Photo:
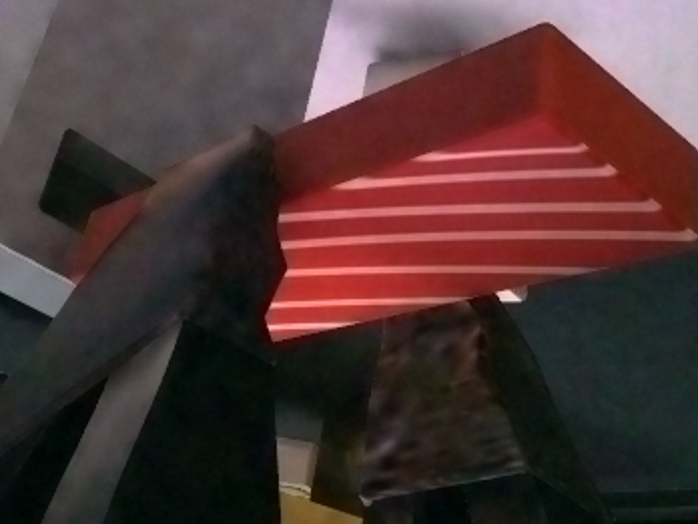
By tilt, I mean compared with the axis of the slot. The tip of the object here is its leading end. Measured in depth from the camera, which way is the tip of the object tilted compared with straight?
Away from the camera
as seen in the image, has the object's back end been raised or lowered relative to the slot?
it's been raised.
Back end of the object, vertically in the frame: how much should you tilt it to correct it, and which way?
8°, down
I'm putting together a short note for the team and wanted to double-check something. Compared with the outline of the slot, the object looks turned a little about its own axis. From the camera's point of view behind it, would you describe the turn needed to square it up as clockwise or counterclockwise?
Counterclockwise
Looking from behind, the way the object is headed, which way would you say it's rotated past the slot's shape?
Clockwise.
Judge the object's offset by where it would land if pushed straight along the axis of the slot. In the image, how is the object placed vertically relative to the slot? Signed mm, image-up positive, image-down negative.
-11 mm
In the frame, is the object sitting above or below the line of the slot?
Below
